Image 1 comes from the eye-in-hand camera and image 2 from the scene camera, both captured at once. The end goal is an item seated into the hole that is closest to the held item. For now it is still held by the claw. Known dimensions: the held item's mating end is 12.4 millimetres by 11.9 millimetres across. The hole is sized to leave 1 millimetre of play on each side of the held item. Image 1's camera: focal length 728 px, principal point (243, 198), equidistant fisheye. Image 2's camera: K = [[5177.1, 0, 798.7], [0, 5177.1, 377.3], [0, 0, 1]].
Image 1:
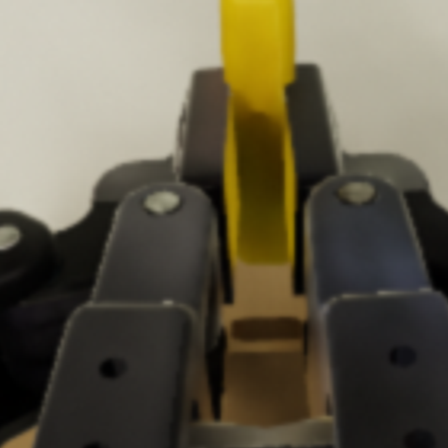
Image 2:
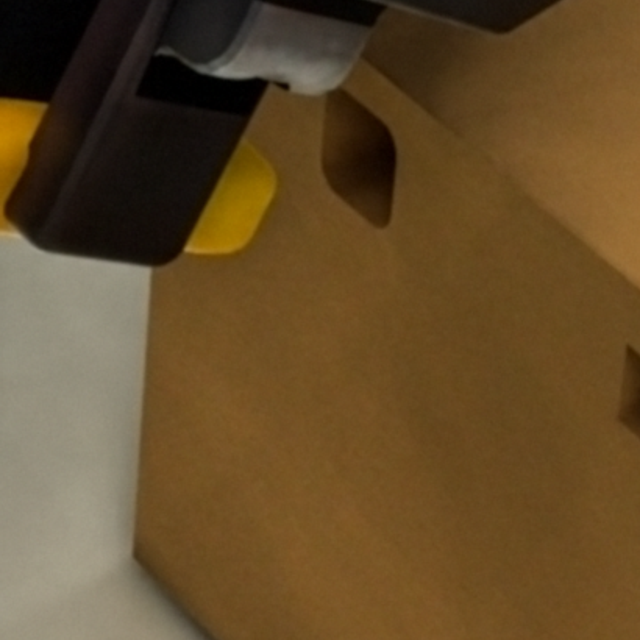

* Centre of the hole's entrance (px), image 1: (267, 328)
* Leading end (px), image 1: (267, 252)
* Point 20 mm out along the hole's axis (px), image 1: (265, 228)
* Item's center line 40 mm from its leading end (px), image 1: (259, 53)
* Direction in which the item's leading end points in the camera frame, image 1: [0.05, 0.86, 0.51]
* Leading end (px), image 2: (243, 191)
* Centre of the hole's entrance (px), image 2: (358, 157)
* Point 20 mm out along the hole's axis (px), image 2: (207, 200)
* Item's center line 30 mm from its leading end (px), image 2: (34, 169)
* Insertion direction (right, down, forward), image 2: [0.78, -0.26, 0.57]
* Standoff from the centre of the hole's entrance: 15.2 mm
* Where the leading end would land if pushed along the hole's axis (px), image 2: (357, 159)
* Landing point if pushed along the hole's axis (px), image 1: (268, 328)
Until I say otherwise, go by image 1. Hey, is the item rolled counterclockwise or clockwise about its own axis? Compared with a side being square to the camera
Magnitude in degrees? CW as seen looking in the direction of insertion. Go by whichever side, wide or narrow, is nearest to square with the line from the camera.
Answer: Clockwise, 5°
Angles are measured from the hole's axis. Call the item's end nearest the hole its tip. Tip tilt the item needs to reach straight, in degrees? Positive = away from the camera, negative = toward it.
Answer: -22°
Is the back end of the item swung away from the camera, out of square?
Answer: No
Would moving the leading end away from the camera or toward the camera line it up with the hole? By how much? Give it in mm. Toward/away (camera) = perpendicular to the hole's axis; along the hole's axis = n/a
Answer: Toward, 0.3 mm
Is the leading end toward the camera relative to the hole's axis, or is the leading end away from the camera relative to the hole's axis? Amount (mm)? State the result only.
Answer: Away, 0.3 mm
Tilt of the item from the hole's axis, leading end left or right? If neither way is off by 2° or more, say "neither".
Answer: neither
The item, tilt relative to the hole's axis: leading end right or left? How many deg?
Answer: Right, 1°
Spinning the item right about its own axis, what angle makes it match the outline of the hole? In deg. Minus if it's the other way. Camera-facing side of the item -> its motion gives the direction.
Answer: 6
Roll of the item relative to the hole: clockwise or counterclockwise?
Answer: Clockwise
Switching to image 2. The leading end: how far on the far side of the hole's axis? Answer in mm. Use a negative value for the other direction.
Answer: 0.3
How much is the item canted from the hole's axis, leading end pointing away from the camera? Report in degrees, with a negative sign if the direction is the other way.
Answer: 15
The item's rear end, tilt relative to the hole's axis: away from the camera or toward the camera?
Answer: Toward
